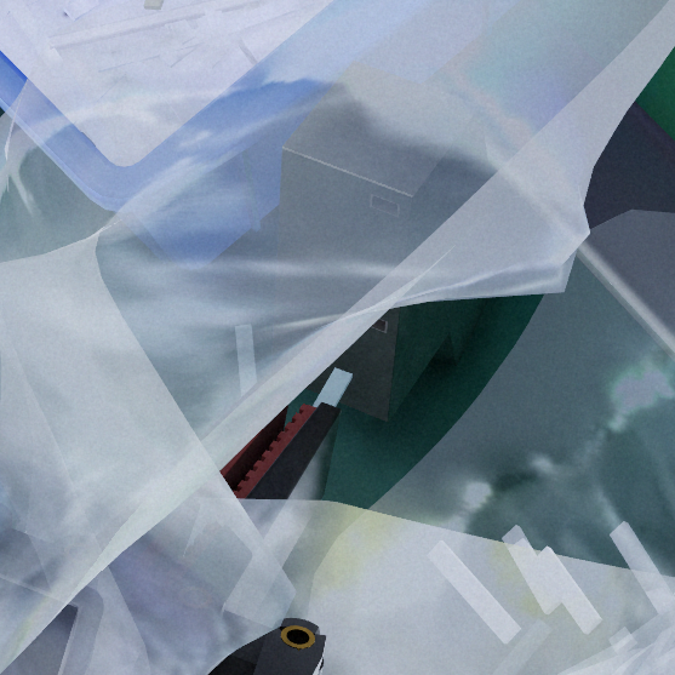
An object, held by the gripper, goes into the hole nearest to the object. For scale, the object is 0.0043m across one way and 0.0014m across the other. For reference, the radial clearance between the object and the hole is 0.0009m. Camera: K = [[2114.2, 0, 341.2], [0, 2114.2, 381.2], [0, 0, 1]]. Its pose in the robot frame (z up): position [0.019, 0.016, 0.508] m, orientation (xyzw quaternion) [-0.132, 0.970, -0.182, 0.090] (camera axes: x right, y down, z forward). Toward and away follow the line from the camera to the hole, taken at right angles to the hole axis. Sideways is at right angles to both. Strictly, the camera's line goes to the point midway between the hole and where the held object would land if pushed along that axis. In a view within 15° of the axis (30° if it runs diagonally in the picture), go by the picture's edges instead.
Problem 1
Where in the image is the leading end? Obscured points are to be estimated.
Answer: (343, 372)
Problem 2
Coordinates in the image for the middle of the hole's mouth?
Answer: (373, 322)
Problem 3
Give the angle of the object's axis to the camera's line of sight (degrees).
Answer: 47.4°
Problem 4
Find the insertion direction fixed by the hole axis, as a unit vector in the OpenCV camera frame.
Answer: [0.45, -0.63, 0.63]
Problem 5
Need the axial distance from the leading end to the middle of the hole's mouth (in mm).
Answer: 18.4 mm
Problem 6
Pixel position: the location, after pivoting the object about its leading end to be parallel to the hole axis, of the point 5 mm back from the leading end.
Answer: (333, 387)
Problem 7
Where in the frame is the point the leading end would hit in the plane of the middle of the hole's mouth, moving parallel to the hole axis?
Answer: (379, 322)
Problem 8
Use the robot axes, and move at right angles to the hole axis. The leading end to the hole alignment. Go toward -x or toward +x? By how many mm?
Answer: +x, 1.6 mm
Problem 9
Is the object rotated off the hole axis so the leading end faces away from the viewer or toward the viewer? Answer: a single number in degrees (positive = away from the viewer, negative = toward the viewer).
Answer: 3.2
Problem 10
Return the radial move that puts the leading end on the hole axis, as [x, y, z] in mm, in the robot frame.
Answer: [1.6, 0.0, -0.6]
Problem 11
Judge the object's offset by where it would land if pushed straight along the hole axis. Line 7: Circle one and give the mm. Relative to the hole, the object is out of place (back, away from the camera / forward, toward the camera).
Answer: Forward, toward the camera, 1.1 mm
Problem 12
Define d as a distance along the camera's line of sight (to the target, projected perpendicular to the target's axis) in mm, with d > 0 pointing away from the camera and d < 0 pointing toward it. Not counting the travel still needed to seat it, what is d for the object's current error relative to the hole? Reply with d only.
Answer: -1.1
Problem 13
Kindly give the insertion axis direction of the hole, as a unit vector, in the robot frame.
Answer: [-0.15, -0.90, -0.40]
